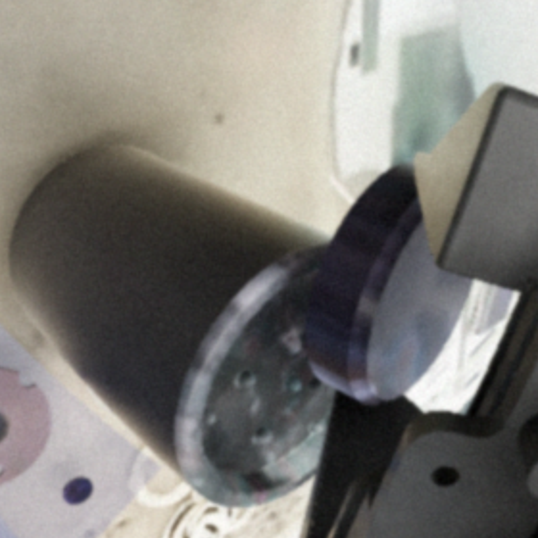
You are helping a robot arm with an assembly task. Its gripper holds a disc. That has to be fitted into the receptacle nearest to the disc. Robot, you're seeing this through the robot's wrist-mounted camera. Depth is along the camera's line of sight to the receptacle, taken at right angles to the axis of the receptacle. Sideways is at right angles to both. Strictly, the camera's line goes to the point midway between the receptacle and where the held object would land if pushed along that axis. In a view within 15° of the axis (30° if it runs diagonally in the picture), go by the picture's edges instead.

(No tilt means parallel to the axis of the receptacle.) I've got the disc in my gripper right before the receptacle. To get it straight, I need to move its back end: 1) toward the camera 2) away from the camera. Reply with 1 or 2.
1

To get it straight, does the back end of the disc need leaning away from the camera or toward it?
Toward the camera

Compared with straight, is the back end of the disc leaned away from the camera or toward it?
Away from the camera

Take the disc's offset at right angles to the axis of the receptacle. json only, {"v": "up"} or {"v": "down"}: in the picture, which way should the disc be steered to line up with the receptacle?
{"v": "down"}

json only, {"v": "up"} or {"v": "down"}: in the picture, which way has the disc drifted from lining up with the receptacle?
{"v": "up"}

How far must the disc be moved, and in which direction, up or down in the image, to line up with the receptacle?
32 mm down

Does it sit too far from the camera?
Yes.
